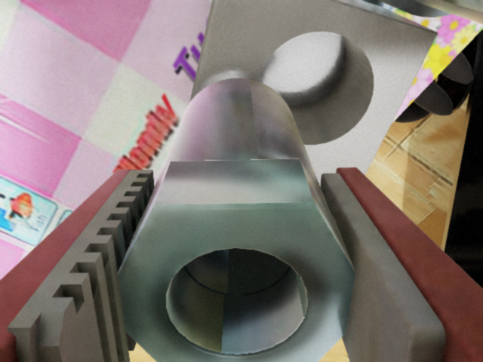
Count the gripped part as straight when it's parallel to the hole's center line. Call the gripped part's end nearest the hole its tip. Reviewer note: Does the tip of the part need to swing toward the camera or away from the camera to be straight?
The tip needs to swing 4° toward the camera.

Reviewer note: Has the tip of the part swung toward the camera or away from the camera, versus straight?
The tip has swung 4° away from the camera.

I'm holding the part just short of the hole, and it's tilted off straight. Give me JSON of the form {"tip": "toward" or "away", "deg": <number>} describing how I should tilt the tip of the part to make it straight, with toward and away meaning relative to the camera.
{"tip": "toward", "deg": 4}

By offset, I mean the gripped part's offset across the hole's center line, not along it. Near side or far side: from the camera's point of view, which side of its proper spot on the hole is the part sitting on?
Far side

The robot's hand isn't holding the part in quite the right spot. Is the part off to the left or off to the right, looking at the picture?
It's off to the left.

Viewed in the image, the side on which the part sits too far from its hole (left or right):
Left
